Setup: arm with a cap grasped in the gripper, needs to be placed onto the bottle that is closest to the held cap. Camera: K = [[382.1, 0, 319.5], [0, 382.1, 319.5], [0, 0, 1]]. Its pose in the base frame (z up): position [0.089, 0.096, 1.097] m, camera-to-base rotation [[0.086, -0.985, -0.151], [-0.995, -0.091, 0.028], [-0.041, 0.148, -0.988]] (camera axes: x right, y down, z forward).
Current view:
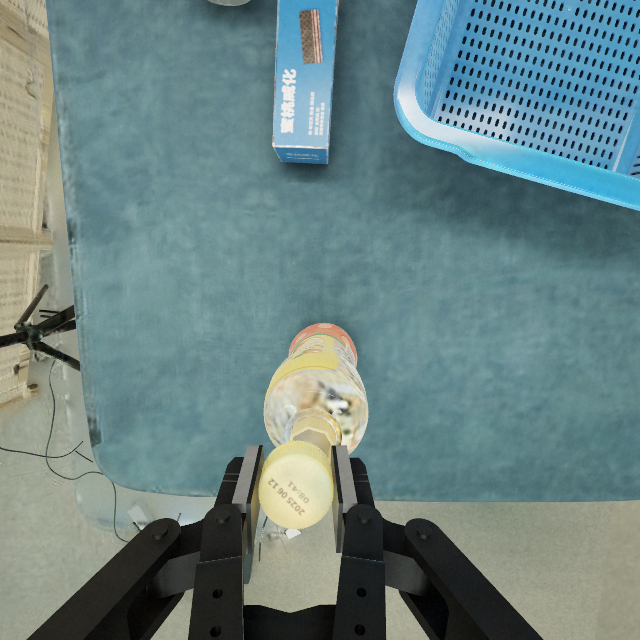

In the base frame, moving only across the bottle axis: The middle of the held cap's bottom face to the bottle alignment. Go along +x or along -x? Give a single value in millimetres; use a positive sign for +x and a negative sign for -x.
-2.2

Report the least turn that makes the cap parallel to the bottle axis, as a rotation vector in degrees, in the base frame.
[-4, -8, 0]
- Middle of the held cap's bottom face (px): (297, 475)
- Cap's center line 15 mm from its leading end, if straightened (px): (293, 496)

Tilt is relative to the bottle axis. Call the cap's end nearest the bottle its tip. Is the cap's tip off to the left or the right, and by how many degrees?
The left, 3°
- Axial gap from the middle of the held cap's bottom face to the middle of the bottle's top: 28.0 mm

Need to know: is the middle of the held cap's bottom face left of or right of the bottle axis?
Left

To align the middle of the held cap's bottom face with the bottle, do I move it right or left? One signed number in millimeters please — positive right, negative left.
4.6
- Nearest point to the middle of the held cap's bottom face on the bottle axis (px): (306, 481)
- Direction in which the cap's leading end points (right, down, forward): [-0.03, -0.01, 1.00]

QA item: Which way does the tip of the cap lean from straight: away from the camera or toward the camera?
The tip leans 9° away from the camera.

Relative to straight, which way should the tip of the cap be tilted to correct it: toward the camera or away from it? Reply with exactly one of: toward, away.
toward

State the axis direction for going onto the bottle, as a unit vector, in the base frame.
[0.00, 0.00, -1.00]
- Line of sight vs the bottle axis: 28°

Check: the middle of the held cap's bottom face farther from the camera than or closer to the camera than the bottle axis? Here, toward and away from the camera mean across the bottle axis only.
Closer

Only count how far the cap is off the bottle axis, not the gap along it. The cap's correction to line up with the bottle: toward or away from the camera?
Away
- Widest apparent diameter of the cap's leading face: 71 px
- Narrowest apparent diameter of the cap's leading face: 69 px
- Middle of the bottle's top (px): (311, 450)
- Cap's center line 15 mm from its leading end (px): (296, 491)
